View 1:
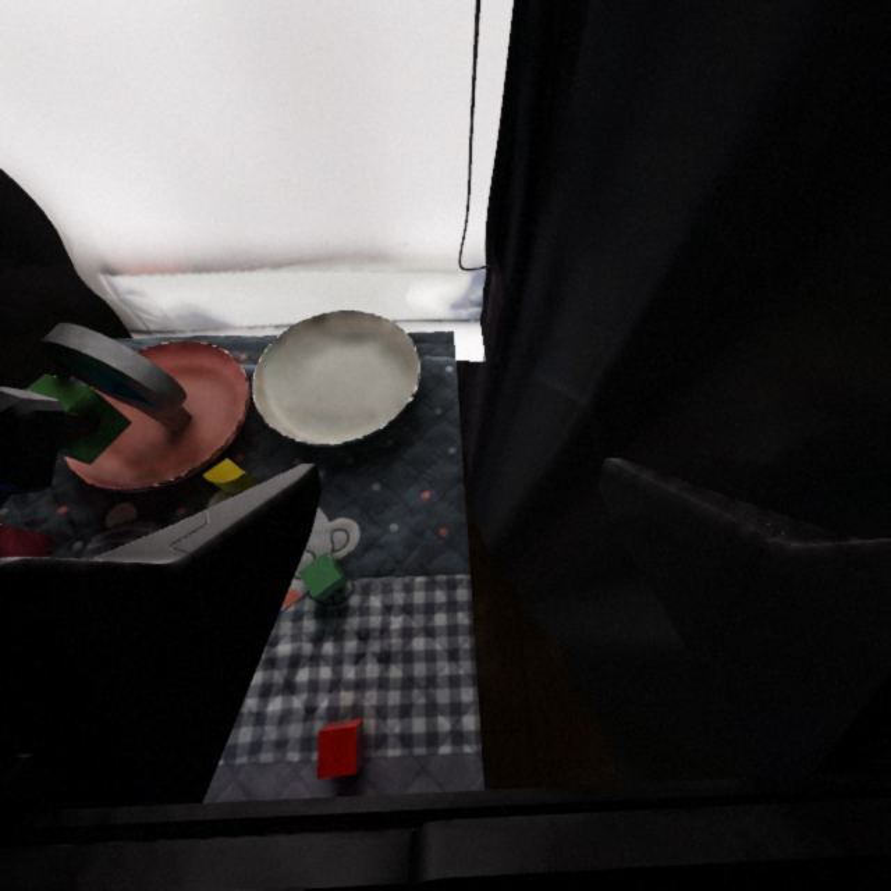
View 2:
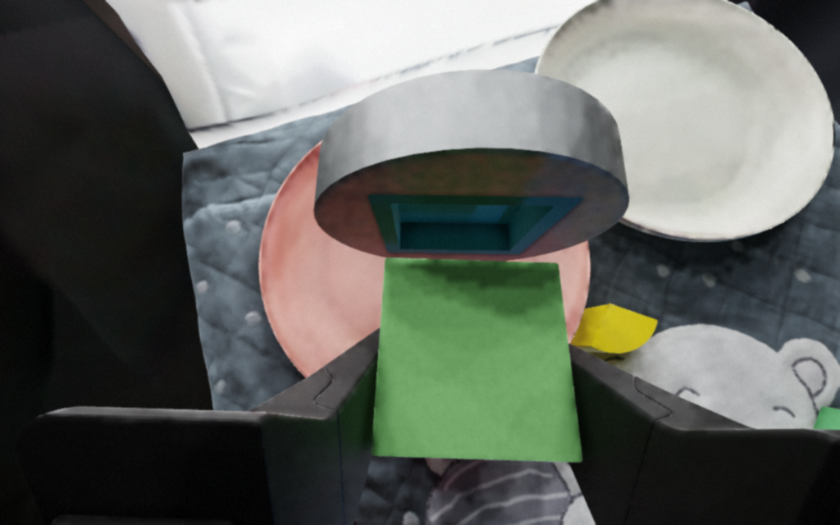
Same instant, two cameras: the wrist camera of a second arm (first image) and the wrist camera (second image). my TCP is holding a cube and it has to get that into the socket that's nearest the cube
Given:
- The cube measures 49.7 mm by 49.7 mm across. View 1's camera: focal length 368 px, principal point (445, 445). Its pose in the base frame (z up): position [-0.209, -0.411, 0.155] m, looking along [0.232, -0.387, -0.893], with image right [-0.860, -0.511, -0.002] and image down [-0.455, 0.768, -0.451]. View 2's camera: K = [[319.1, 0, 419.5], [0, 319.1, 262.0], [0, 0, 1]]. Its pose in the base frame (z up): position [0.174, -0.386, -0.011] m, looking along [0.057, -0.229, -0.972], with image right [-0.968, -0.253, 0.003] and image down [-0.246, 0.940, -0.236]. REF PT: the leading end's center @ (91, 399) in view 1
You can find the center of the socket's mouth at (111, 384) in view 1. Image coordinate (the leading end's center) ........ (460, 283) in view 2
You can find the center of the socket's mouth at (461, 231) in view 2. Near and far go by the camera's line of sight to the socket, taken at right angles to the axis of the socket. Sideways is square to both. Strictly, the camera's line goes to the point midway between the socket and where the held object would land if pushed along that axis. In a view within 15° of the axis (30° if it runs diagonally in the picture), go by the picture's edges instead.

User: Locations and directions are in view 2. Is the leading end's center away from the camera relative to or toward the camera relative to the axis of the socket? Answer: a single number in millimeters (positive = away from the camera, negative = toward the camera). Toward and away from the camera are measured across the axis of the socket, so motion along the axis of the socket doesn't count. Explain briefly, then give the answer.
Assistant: View 2: leading end at (460, 283), socket at (461, 231)
View 1: leading end at (91, 399), socket at (111, 384)
Let g be the gap along the axis, d the offset away from view 2's camera, and s the offset to the right in view 2
s ≈ -0.7 mm
In view 2 it looks 18.3 mm out along the axis: 0.95 g + 0.33 d = 18.3
In view 1 it looks -4.0 mm across the axis (right is positive): 0.86 d + 0.51 s = -4.0
Solving: g = 20.7 mm, d = -4.2 mm
=> -4.2
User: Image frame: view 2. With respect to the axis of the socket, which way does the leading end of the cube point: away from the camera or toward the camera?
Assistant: away
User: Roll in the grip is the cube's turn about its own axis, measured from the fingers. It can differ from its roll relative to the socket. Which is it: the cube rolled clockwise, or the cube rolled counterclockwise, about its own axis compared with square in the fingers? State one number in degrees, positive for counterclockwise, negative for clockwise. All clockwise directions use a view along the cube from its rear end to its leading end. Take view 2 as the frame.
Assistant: -1
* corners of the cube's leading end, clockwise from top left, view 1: (45, 373), (92, 387), (132, 422), (90, 409)
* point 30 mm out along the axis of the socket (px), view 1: (89, 410)
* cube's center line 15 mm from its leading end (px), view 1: (77, 411)
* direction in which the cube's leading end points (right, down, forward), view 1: [0.30, -0.80, 0.52]
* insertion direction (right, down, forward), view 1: [0.29, -0.85, 0.43]
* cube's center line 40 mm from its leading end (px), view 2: (462, 405)
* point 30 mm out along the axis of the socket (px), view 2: (463, 310)
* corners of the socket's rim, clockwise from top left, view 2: (390, 203), (554, 206), (509, 250), (399, 249)
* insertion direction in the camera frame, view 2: [0.02, -0.97, 0.24]
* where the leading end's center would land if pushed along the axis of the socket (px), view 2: (459, 228)
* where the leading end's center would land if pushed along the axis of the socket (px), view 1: (107, 381)
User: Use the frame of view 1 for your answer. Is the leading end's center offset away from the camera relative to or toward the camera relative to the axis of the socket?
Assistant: toward
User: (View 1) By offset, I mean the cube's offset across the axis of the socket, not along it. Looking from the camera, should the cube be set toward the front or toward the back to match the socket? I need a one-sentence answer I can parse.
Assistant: It should be set toward the back.
